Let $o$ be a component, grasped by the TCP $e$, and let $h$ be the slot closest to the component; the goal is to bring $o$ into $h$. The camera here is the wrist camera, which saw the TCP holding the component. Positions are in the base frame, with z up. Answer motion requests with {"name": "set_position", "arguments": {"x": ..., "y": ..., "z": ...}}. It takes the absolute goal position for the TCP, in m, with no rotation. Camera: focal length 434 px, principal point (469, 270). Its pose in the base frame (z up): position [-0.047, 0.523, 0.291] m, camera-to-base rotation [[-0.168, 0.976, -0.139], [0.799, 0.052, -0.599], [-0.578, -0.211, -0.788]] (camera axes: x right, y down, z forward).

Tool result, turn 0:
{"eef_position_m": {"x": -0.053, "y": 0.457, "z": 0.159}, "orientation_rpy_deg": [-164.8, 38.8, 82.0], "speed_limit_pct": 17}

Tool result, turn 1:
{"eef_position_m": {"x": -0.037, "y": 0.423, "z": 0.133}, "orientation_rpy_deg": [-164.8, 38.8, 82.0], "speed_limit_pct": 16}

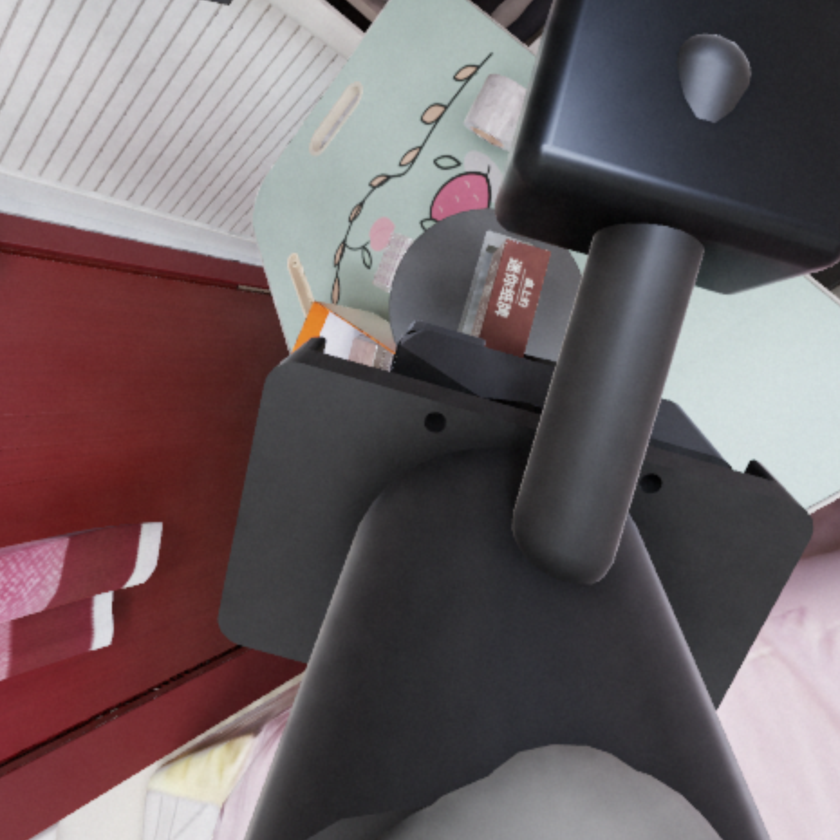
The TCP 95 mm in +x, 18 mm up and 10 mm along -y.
{"name": "set_position", "arguments": {"x": 0.058, "y": 0.413, "z": 0.151}}
